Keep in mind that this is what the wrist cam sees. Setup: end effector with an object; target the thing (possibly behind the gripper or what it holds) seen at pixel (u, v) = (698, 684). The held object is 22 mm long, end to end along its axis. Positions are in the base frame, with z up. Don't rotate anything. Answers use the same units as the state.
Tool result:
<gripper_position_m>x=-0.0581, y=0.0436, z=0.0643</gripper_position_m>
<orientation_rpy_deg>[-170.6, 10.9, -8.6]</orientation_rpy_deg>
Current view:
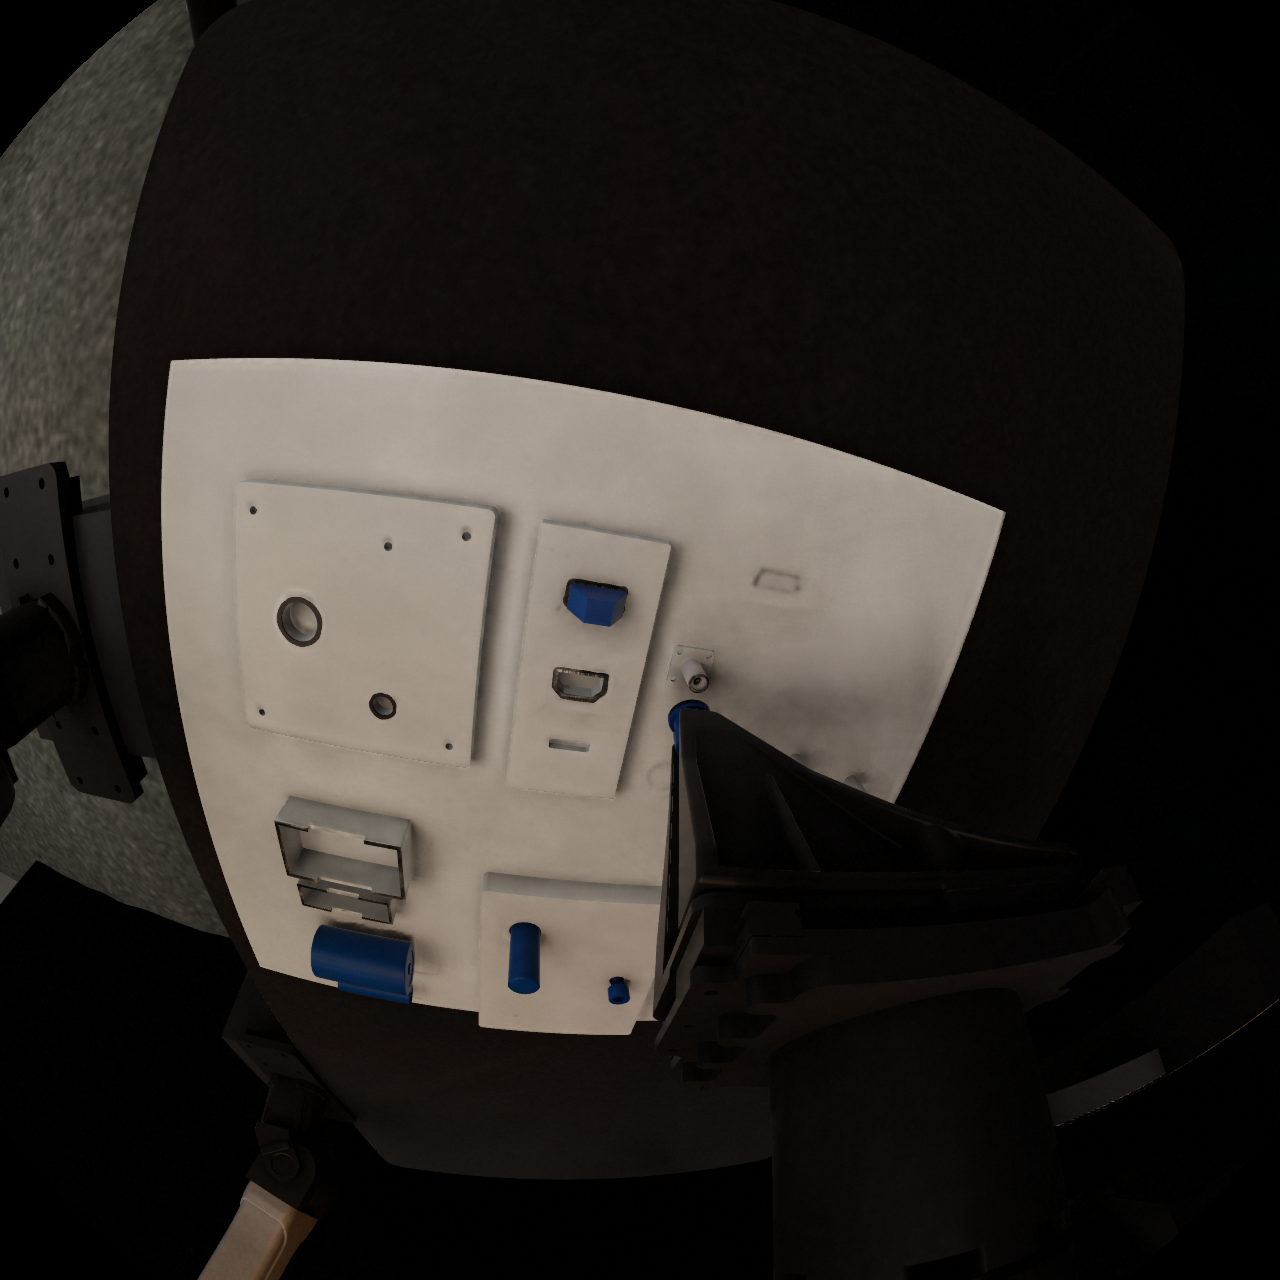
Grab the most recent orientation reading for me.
[-170.6, 10.9, -8.6]
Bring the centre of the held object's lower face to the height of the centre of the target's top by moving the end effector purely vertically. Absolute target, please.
x=-0.0581, y=0.0436, z=0.0301
